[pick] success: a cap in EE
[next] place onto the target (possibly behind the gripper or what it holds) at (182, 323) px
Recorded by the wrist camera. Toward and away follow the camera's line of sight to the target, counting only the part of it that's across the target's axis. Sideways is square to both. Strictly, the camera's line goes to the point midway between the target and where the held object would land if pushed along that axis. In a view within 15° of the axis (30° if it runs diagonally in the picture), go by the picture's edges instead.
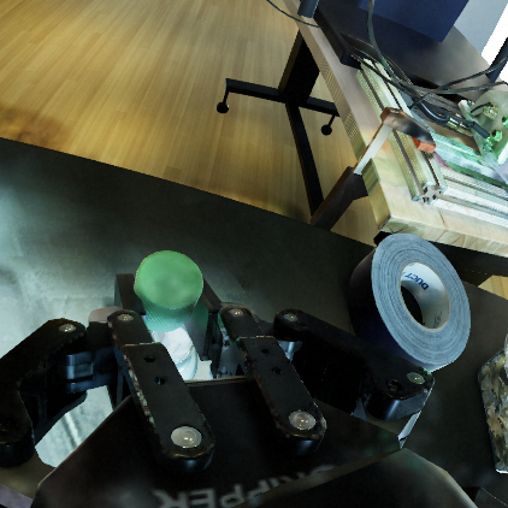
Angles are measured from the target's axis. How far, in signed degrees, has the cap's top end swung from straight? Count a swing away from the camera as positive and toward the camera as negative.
+2°
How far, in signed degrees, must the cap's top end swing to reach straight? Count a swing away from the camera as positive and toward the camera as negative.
-2°
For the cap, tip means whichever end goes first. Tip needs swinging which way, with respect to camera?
Away from the camera.
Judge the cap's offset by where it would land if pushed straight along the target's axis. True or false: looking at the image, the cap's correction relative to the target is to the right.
True
